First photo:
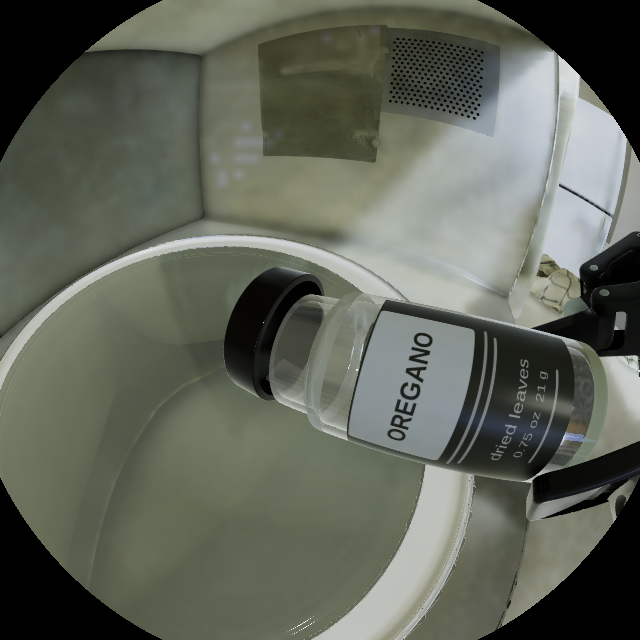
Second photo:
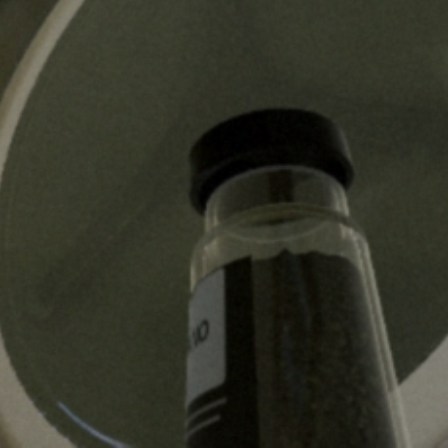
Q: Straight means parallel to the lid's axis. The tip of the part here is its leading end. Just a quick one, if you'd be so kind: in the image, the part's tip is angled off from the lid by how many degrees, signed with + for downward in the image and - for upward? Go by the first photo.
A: +5°

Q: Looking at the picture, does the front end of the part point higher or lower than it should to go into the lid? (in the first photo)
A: lower

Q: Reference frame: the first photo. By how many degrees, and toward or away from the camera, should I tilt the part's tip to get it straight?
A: 5 degrees, toward the camera.

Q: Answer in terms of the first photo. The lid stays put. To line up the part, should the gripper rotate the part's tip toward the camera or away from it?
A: Rotate the tip 5° toward the camera.

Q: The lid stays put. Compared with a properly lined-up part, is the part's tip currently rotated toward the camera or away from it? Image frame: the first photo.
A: The tip is rotated 5° away from the camera.

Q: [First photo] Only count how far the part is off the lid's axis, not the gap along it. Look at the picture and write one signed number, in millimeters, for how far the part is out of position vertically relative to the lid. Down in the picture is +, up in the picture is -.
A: +2.3 mm

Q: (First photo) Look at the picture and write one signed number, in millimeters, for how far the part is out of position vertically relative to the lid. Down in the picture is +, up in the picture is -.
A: +2.3 mm

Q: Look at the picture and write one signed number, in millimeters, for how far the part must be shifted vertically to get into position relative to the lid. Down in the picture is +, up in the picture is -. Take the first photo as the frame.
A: -2.3 mm
